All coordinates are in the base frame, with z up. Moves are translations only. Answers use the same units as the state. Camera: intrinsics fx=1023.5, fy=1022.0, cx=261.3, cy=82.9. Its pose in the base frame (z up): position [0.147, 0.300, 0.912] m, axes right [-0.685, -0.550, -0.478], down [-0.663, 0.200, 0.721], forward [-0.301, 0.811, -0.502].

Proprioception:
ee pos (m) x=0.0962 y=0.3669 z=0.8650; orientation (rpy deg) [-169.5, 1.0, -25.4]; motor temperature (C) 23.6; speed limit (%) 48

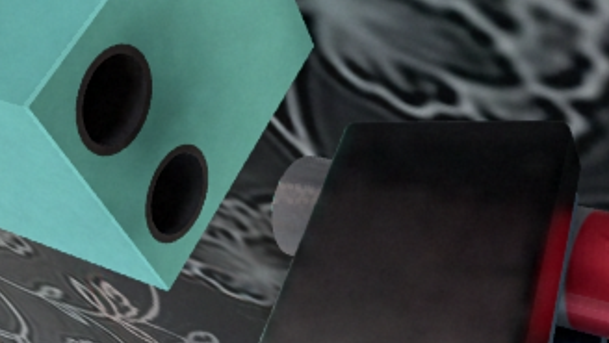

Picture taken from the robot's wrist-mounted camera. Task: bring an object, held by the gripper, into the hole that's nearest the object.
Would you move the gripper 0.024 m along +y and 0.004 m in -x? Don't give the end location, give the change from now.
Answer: x=-0.0040 y=0.0240 z=0.0000

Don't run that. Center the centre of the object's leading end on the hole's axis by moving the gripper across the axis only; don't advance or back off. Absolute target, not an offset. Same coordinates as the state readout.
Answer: x=0.0973 y=0.3662 z=0.8592
